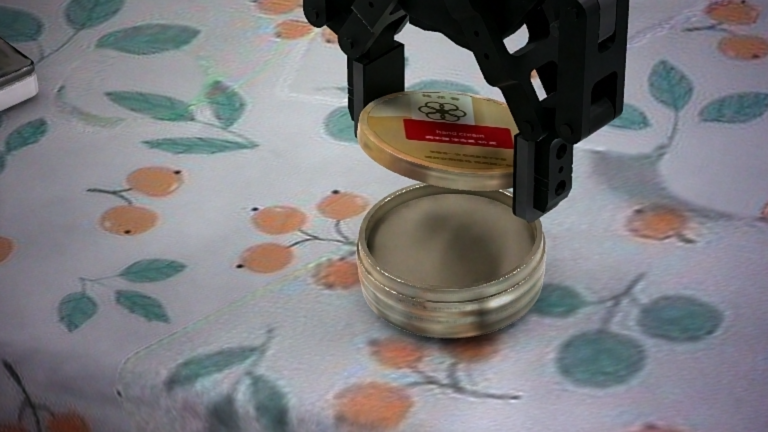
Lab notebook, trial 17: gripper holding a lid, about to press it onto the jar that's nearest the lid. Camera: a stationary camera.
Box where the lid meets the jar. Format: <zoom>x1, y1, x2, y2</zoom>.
<zoom>270, 0, 630, 360</zoom>
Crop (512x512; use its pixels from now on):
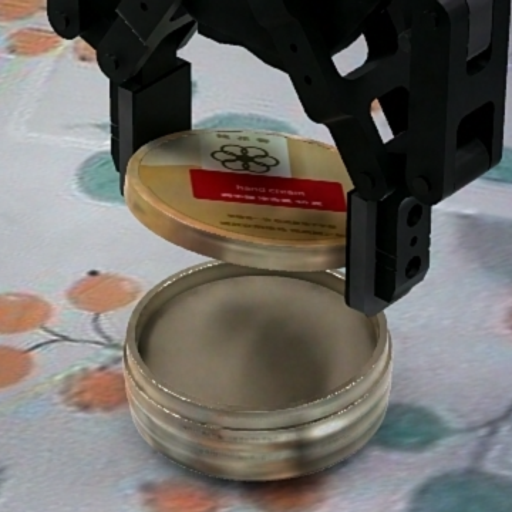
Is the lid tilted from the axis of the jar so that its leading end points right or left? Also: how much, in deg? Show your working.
Leading end at (262, 209)
10 mm back along its center line: (267, 175)
If it were straight, that would be at (261, 178)
The difference has a component of 6.1 px right
At about 3.77 px/mm, that's 6.1 / 3.77 = 1.6 mm
Its top leans asin(1.6 / 10) = 9° that way, so its leading end points left
Answer: Left, 9 degrees
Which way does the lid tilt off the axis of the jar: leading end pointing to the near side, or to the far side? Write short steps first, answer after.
If it were straight, the lid would be seen about 55° from end-on
It's seen about 66° from end-on
Its top leans 66 - 55 = 11° to the far side, so its leading end points to the near side
Answer: Near side
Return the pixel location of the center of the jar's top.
(256, 330)
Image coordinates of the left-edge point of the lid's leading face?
(123, 192)
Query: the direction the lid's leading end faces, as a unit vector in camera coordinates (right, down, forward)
[-0.13, 0.89, 0.44]
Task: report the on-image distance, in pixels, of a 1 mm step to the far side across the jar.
2.2
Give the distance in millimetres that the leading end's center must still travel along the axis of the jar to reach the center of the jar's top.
41.9 mm
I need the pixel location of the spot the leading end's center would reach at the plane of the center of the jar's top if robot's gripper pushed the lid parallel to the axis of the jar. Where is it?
(265, 334)
